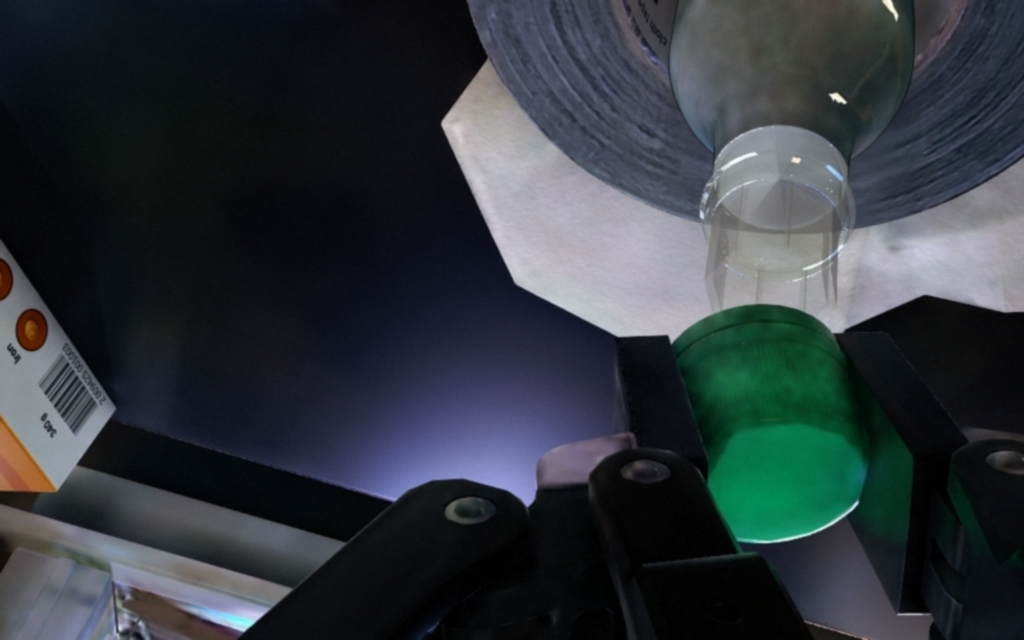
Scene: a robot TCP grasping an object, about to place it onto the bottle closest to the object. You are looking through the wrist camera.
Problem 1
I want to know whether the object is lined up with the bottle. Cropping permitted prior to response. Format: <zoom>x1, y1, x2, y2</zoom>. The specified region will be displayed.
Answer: <zoom>524, 60, 1024, 560</zoom>
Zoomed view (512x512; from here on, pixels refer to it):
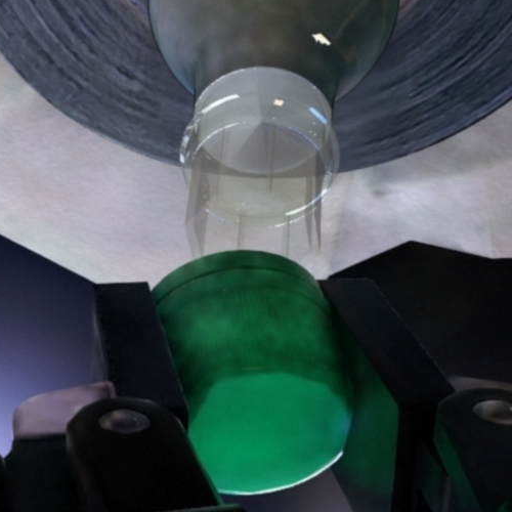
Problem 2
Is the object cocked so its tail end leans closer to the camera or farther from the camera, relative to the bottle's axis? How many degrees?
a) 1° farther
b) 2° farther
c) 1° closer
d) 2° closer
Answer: d
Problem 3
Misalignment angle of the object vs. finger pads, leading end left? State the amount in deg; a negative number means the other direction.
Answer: 0
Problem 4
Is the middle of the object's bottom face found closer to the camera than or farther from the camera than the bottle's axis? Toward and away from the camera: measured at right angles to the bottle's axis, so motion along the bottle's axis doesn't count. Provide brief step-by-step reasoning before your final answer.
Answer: Leading end at (230, 318), bottle at (251, 240)
Gap along the axis ≈ 24.6 mm
Pushed straight on, it lands at (241, 199)
Its miss has a component of 39.8 px closer to the camera
Scale that way ≈ 4.87 px/mm
Offset = 39.8 / 4.87 = 8.2 mm
Answer: Closer
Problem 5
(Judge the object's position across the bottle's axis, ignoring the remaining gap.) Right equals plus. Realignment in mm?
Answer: 2.0 mm
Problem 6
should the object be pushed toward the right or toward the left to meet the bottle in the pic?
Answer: toward the right
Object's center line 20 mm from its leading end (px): (255, 431)
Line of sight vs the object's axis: 46°
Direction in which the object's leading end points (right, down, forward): [-0.01, -0.67, 0.74]
